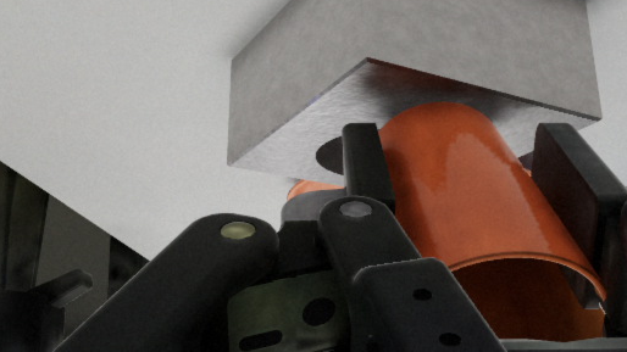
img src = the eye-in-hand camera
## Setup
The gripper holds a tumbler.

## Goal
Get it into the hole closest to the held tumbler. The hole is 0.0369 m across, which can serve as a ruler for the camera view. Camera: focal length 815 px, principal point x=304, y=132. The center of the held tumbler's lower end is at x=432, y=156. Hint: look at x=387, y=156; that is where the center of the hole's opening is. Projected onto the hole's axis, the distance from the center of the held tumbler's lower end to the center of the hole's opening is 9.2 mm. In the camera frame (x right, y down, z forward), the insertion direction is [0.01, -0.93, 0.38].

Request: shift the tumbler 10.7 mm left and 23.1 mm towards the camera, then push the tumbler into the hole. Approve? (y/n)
No. That move goes the wrong way. Tilt the tumbler's rear end 9 degrees left and 32 degrees away from the camera, pivoting on its leading end. Shift the tumbler 10.7 mm left and 23.1 mm away from the camera. Then slide it straight in.
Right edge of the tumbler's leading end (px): x=500, y=147
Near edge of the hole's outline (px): x=384, y=128
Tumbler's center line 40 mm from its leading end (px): x=476, y=286
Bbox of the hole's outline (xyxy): [315, 128, 460, 179]
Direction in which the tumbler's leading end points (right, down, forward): [-0.08, -0.57, 0.82]
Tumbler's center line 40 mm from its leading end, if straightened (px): x=442, y=338
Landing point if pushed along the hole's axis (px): x=430, y=119
